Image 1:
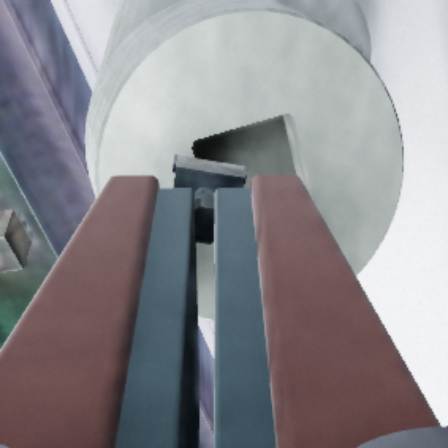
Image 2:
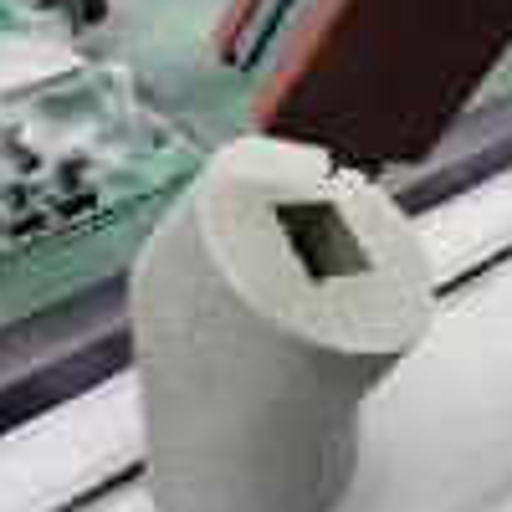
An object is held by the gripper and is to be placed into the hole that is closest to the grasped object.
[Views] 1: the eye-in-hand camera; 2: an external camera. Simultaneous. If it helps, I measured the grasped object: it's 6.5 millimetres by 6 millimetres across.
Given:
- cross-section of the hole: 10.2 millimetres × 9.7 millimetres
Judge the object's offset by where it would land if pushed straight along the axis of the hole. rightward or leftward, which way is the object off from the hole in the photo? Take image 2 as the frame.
leftward
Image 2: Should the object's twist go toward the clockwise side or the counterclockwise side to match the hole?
counterclockwise
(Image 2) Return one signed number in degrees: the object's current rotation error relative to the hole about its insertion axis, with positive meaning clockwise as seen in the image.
23
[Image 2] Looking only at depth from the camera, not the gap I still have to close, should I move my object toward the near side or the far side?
Toward the near side.
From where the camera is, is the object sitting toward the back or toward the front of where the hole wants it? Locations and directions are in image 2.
back
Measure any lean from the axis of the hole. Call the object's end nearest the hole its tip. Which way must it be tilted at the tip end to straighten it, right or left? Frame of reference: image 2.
left
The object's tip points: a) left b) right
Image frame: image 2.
b
